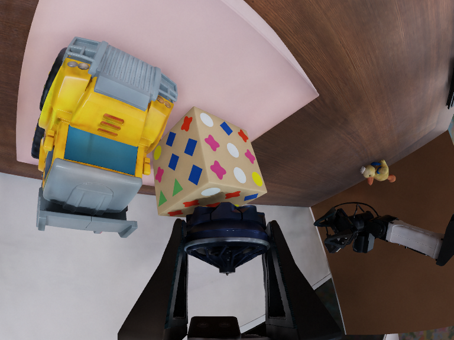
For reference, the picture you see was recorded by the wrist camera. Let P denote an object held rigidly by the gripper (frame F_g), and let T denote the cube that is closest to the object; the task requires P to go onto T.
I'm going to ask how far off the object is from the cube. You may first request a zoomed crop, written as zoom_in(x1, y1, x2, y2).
zoom_in(110, 100, 330, 320)
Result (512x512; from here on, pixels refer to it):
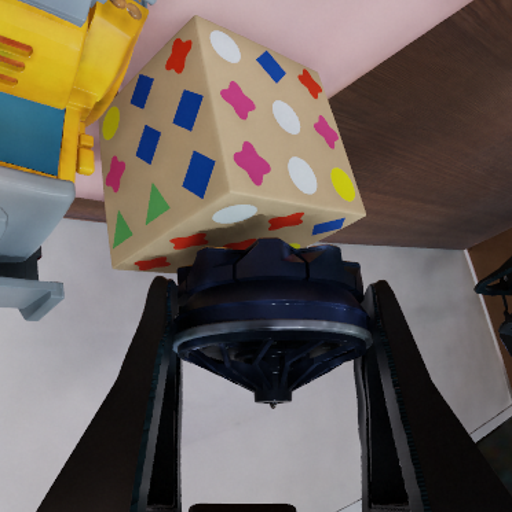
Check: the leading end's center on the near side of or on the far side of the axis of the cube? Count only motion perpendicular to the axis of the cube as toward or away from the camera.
Near side
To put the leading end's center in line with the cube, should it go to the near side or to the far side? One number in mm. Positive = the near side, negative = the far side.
-7.1
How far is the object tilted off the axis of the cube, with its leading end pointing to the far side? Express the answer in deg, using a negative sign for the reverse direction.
6
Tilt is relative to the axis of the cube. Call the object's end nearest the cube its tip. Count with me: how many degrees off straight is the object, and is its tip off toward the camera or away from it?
6 degrees, away from the camera.
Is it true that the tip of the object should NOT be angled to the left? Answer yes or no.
no
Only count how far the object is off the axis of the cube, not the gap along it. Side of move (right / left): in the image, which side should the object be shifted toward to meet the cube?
Left
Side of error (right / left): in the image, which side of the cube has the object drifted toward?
Right
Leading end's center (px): (268, 268)
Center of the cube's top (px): (240, 246)
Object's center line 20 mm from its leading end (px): (270, 339)
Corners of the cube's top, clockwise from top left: (111, 272), (231, 194), (369, 218), (246, 278)
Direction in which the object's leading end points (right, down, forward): [-0.02, -0.85, 0.52]
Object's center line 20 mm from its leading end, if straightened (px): (285, 339)
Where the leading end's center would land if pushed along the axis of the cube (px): (260, 234)
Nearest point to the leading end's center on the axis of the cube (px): (248, 279)
